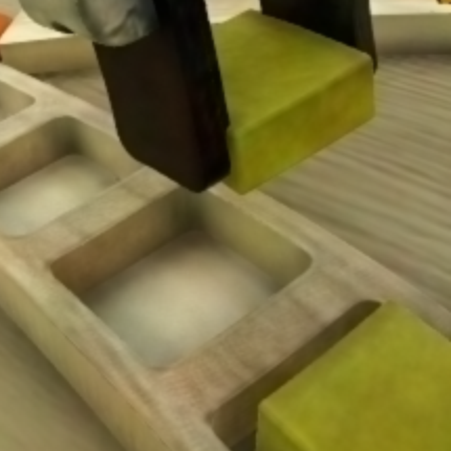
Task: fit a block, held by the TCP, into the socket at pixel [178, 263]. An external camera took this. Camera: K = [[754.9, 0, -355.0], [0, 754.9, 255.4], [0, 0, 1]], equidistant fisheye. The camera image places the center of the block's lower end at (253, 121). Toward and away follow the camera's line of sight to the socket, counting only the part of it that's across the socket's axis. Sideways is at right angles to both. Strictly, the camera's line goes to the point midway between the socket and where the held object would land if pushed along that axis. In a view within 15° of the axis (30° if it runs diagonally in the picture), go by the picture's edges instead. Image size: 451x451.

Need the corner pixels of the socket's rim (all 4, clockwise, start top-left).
(42, 265), (190, 178), (320, 259), (156, 374)
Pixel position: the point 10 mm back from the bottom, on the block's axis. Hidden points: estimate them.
(245, 65)
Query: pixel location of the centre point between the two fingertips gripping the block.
(257, 120)
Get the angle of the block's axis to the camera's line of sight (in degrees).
61
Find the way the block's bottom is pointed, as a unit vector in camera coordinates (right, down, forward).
[0.48, 0.78, 0.40]
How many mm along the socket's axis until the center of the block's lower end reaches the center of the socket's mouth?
25 mm
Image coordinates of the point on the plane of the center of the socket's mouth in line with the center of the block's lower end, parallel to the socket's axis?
(263, 246)
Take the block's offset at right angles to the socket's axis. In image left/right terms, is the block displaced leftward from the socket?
No
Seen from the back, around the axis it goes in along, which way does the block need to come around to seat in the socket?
Counterclockwise
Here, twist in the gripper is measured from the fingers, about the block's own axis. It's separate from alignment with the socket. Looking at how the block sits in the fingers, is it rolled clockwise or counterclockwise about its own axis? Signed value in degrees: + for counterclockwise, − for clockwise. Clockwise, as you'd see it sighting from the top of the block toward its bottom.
-7
